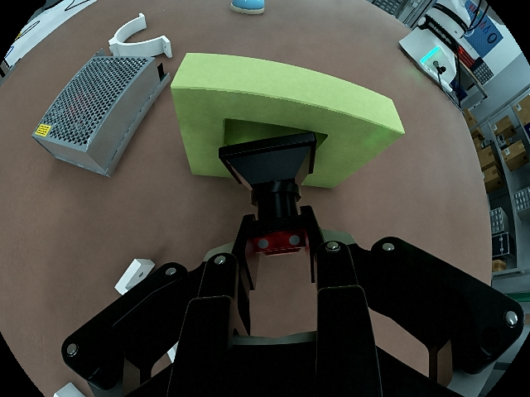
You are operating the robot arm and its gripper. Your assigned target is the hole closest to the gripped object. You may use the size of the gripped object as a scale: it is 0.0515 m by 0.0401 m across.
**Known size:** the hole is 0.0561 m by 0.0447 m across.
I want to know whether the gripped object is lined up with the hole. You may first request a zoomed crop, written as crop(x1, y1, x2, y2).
crop(160, 70, 380, 290)
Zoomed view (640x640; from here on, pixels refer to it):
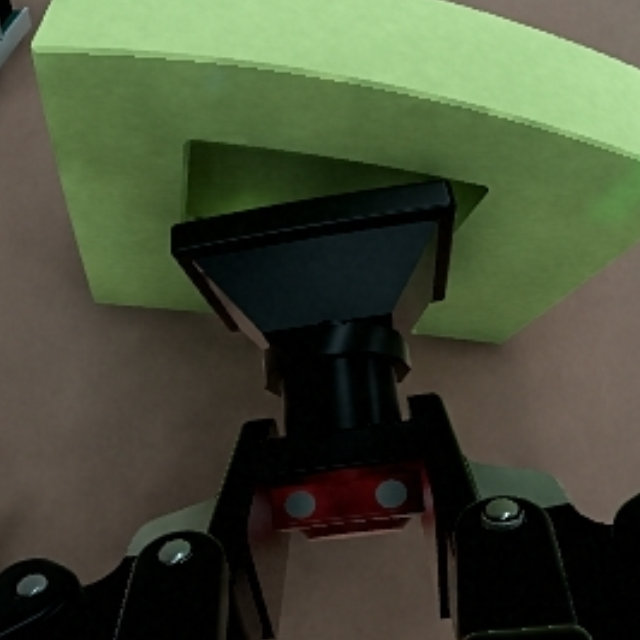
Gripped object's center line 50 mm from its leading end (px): (350, 495)
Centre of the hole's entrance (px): (318, 225)
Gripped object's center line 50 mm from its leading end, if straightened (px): (317, 497)

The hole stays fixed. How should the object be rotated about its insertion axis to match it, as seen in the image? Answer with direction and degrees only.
clockwise 21 degrees

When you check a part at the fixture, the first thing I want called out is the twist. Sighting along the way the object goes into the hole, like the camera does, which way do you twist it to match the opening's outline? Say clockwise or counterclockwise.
clockwise
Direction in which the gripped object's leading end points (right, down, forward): [-0.10, -0.94, 0.32]

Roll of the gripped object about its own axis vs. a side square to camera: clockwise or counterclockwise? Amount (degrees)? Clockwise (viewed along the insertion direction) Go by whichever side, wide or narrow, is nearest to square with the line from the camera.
Counterclockwise, 4 degrees

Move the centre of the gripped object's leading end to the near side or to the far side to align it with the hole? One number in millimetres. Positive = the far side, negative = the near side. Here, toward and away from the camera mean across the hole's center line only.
-2.9

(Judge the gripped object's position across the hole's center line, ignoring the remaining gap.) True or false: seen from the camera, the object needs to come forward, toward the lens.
True
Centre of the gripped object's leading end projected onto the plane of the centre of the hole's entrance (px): (321, 233)
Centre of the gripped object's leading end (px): (321, 249)

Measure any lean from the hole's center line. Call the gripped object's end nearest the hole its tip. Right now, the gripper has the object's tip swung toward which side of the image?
Left

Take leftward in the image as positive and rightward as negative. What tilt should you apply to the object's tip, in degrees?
-7°
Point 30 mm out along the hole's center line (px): (316, 364)
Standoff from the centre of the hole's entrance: 4.1 mm
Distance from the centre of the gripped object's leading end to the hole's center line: 3.0 mm
